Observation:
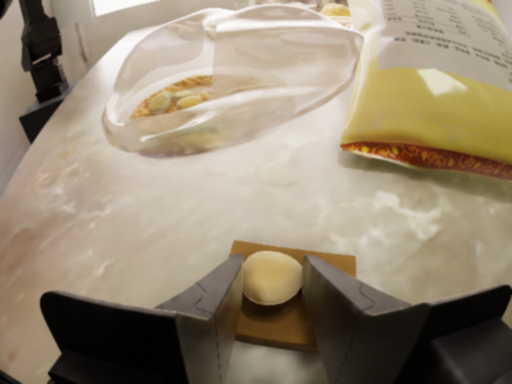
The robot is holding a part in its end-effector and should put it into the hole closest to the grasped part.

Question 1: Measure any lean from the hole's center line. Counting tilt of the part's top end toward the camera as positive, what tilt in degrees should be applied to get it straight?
10°
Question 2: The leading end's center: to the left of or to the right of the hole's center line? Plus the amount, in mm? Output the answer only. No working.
Right, 0.5 mm
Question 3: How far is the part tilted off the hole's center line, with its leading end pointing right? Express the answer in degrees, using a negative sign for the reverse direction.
-2
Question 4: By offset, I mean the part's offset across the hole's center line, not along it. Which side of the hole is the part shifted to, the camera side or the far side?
The far side, 2.5 mm.
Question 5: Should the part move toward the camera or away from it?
toward
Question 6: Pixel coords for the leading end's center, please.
(270, 282)
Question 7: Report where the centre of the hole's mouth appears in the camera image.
(269, 290)
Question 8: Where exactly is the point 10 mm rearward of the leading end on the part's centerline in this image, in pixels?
(272, 268)
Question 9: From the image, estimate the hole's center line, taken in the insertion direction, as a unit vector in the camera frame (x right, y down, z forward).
[0.02, 0.73, 0.69]
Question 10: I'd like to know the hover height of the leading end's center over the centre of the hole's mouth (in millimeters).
3.9 mm
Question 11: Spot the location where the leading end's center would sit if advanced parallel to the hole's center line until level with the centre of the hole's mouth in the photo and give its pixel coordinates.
(270, 286)
